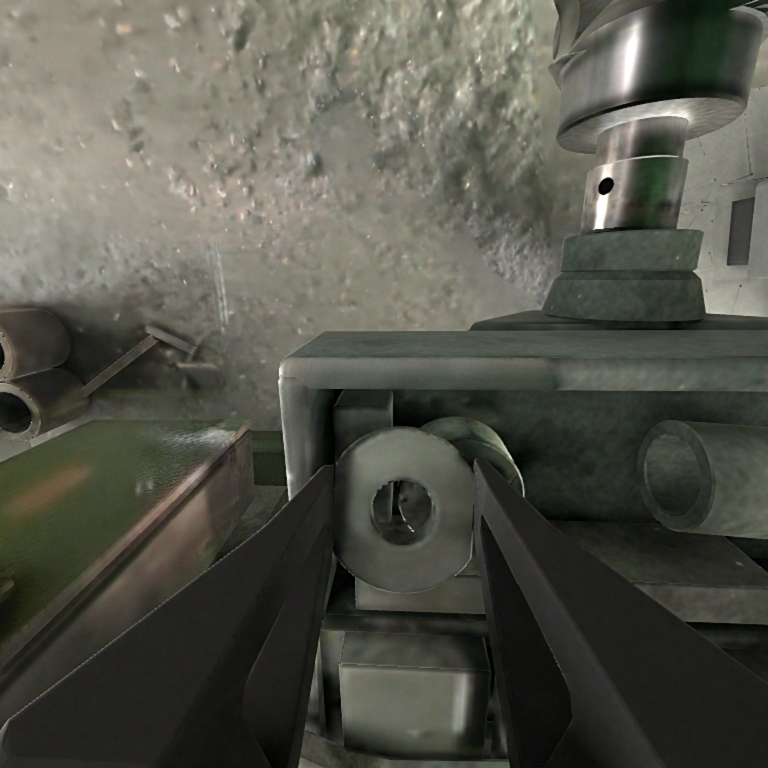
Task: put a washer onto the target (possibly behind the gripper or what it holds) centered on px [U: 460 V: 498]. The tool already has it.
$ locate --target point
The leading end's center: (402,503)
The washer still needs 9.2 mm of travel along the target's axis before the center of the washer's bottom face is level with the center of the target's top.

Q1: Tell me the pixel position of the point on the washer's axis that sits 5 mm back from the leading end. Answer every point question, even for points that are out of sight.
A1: (401,509)
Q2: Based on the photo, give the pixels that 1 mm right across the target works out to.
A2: 3.2
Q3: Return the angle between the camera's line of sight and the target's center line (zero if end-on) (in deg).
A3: 33.2°
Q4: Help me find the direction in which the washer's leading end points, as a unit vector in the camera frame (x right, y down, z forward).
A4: [0.06, -0.01, 1.00]
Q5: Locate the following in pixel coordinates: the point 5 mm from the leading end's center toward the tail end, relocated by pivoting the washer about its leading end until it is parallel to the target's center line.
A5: (401,514)
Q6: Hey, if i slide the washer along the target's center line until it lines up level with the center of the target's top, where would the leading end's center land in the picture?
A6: (402,487)
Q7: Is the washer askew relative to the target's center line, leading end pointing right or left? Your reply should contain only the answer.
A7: left
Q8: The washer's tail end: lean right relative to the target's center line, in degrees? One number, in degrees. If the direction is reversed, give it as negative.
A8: 2.0
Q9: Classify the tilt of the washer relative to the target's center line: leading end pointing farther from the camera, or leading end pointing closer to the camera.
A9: farther
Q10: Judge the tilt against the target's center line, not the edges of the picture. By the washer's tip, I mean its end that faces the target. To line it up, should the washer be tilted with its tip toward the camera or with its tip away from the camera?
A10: Tilt it 15.5° with its tip toward the camera.
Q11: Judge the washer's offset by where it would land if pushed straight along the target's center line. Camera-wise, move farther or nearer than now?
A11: Farther
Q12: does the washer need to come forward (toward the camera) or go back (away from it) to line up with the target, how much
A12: back, 6 mm
